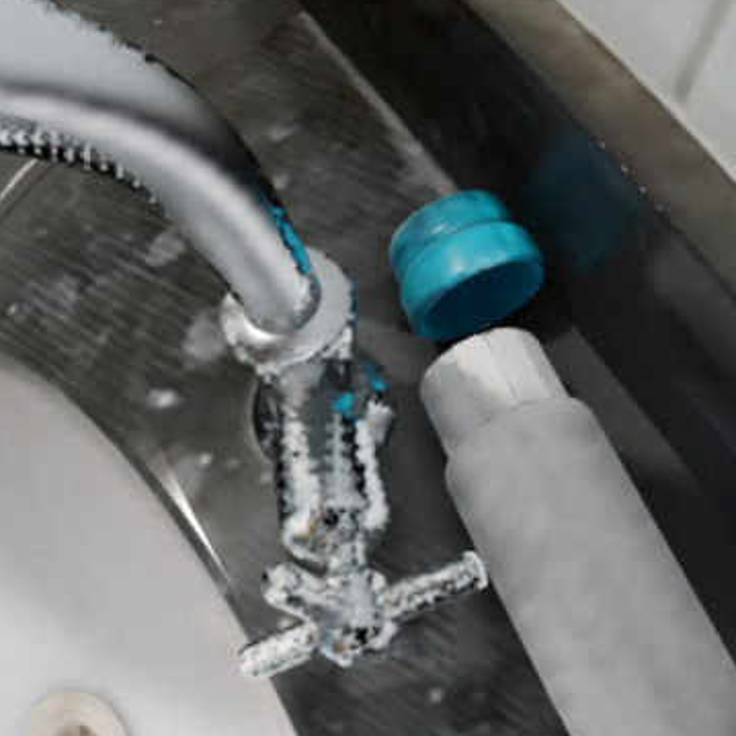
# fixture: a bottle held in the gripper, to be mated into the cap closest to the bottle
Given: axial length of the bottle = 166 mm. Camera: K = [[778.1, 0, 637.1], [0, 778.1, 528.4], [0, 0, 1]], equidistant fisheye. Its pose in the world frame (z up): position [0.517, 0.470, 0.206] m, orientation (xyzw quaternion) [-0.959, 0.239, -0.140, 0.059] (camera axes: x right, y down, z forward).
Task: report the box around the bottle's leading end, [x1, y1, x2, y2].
[418, 327, 537, 409]
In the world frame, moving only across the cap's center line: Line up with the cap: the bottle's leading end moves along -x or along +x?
+x
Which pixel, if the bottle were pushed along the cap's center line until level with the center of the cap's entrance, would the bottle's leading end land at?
(451, 317)
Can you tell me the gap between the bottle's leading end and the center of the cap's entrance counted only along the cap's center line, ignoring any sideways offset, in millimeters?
17.0
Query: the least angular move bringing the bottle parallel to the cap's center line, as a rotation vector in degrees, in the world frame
[11, 0, 3]
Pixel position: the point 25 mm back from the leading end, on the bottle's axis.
(519, 448)
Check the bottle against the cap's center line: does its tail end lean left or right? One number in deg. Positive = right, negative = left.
-0.1
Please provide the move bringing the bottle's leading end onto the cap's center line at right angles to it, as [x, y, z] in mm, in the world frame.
[8.9, 0.0, 2.3]
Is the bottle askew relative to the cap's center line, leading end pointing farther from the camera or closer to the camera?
Farther
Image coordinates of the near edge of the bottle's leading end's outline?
(461, 340)
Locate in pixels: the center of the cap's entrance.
(482, 300)
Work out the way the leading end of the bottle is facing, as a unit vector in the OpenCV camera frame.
[-0.47, -0.85, 0.25]
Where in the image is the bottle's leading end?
(479, 370)
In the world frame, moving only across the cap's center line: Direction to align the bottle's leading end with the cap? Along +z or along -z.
+z
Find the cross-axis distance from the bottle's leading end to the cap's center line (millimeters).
9.2
